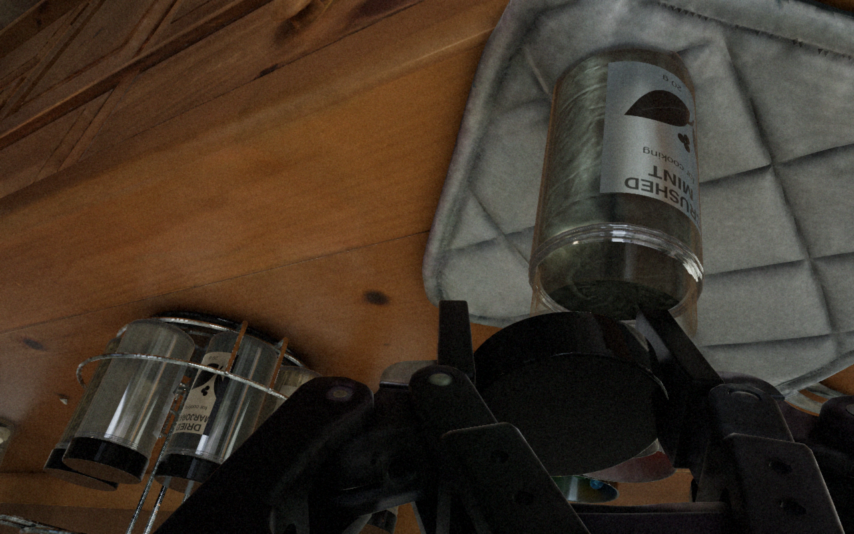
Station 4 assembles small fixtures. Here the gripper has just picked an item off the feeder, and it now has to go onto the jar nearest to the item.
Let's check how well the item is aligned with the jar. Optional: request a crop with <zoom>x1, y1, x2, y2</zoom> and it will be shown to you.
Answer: <zoom>350, 114, 770, 534</zoom>
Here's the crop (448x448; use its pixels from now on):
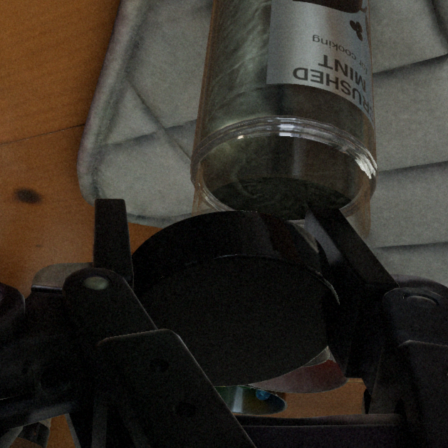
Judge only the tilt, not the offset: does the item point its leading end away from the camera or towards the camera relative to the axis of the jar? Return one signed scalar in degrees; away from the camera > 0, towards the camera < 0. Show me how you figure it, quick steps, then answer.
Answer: If it were straight, the item would be seen about 64° from end-on
It's seen about 51° from end-on
Its tail end leans 64 - 51 = 13° towards the camera, so its leading end points away from the camera
Answer: 13
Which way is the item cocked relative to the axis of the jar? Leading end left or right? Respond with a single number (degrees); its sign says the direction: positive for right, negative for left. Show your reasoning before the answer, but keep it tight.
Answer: Leading end at [223, 282]
10 mm back along its center line: [230, 319]
If it were straight, that would be at [219, 324]
The difference has a component of 10.2 px right
At about 4.84 px/mm, that's 10.2 / 4.84 = 2.1 mm
Its tail end leans asin(2.1 / 10) = 12° that way, so its leading end points left
Answer: -12
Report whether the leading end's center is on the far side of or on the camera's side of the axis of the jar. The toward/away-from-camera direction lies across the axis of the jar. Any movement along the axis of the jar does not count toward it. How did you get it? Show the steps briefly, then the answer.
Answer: Leading end at [223, 282], jar at [277, 224]
Gap along the axis ≈ 17.5 mm
Pushed straight on, it lands at [229, 215]
Its miss has a component of 4.6 px towards the camera
Scale that way ≈ 2.24 px/mm
Offset = 4.6 / 2.24 = 2.1 mm
Answer: Camera's side
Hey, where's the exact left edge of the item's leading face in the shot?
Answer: [121, 288]
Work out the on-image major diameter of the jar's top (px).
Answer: 181 px
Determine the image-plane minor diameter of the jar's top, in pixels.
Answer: 91 px
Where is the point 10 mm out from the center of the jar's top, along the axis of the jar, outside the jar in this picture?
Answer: [276, 261]
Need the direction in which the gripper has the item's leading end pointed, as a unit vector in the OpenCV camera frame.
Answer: [0.02, -0.65, 0.76]
